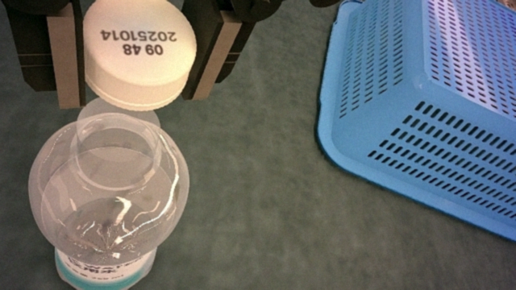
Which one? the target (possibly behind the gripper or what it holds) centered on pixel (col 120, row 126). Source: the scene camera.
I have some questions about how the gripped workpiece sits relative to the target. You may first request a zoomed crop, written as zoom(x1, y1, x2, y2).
zoom(0, 10, 230, 240)
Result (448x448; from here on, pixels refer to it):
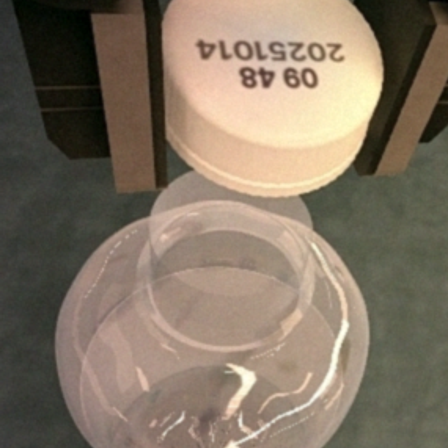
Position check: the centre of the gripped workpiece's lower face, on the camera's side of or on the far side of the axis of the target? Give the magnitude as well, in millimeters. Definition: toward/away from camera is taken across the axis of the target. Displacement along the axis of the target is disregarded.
Far side, 11.2 mm
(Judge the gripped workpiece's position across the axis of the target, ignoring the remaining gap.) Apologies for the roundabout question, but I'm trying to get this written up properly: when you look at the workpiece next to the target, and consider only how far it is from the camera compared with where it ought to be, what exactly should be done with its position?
Move it closer to the camera
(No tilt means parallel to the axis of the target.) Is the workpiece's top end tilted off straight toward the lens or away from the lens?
Toward the lens, 9 degrees.
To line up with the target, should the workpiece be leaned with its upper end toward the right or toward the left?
Its upper end should be leaned toward the left.
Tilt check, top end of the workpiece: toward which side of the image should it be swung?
Left
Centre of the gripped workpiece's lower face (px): [265, 105]
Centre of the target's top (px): [234, 227]
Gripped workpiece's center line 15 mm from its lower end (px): [279, 47]
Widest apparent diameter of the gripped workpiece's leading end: 217 px
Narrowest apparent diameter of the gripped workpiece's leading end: 173 px
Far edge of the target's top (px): [241, 164]
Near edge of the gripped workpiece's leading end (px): [254, 196]
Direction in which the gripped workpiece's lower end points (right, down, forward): [-0.40, 0.33, 0.85]
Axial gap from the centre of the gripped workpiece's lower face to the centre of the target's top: 17.7 mm
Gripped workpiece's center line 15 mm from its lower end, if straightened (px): [275, 32]
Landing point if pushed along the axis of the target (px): [256, 173]
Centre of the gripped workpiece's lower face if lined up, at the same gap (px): [240, 162]
